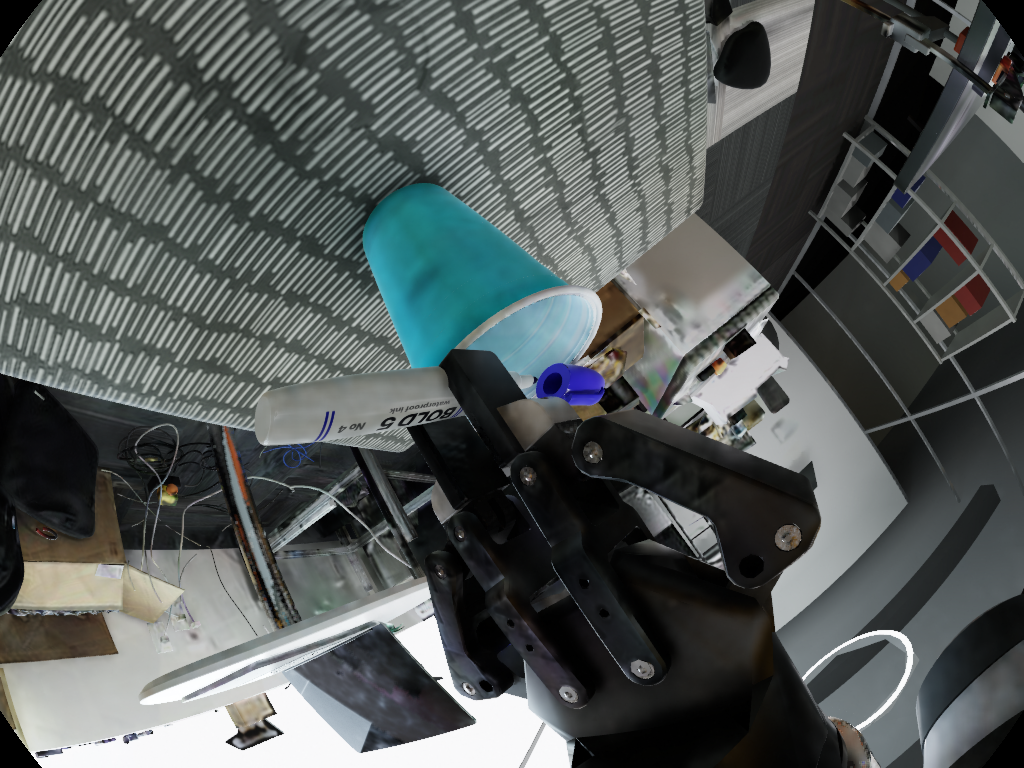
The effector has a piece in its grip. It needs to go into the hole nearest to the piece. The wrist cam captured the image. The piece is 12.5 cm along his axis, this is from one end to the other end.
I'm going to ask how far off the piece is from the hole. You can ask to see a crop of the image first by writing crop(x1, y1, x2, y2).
crop(490, 320, 590, 420)
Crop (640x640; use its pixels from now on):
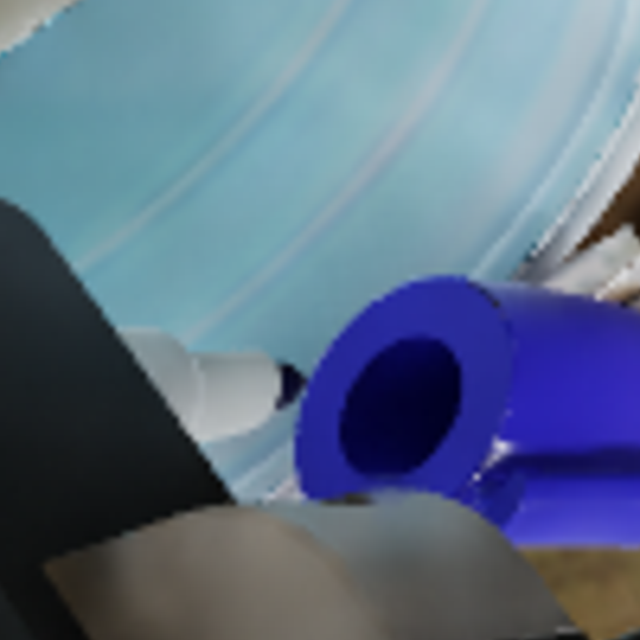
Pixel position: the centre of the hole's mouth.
[401, 408]
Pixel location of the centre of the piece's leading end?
[302, 383]
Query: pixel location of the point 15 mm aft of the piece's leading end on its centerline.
[191, 399]
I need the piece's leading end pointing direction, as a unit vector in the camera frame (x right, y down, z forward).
[0.53, -0.08, 0.84]
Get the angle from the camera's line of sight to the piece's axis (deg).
29.0°
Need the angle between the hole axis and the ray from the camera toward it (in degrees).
30.7°
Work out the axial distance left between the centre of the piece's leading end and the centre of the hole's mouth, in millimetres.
16.5 mm
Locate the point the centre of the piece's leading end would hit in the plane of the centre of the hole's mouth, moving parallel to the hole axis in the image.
[422, 387]
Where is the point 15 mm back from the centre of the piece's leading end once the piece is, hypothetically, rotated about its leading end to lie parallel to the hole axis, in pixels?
[177, 378]
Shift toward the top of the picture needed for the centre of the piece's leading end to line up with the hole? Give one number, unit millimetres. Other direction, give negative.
-1.6
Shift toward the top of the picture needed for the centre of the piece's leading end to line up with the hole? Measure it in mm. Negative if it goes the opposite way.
-1.6
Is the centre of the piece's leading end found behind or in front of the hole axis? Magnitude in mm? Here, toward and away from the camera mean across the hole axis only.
in front, 1.8 mm
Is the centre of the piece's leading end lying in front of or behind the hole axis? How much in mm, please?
in front, 1.8 mm
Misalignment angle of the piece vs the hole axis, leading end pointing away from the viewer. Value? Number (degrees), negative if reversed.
4.3
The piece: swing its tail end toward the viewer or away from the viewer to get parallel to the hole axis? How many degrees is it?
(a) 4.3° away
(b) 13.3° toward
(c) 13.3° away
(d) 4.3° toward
a
